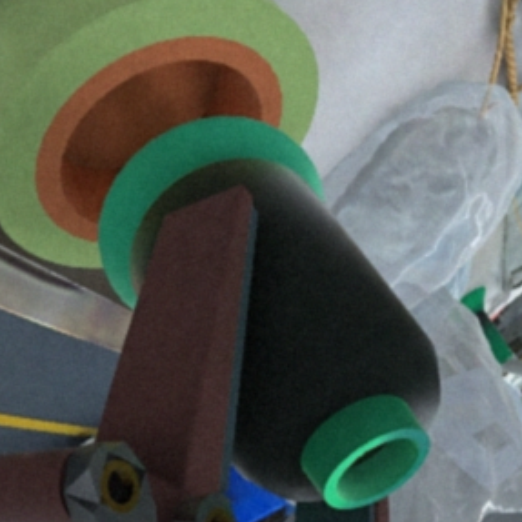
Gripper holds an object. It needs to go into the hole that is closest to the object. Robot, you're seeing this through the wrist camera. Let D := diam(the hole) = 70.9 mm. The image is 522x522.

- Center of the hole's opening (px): [165, 152]
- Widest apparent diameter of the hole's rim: 219 px
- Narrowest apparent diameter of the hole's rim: 144 px
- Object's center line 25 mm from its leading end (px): [241, 275]
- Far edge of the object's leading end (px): [259, 304]
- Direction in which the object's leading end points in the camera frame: [-0.38, -0.46, 0.80]
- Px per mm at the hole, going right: 3.1
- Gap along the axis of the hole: 31.7 mm
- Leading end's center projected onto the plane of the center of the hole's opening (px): [172, 157]
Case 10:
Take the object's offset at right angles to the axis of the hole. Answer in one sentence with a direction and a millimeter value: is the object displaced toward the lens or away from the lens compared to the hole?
It is displaced 4.1 mm away from the lens.
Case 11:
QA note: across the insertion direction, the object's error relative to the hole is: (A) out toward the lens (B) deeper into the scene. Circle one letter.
B
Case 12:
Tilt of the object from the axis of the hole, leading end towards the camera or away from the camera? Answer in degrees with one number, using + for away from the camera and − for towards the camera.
24
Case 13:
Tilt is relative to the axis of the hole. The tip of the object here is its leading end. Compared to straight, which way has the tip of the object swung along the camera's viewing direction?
Away from the camera
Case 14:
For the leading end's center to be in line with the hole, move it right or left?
Left
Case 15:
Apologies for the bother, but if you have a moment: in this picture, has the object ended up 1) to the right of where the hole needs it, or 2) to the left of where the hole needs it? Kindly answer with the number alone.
1
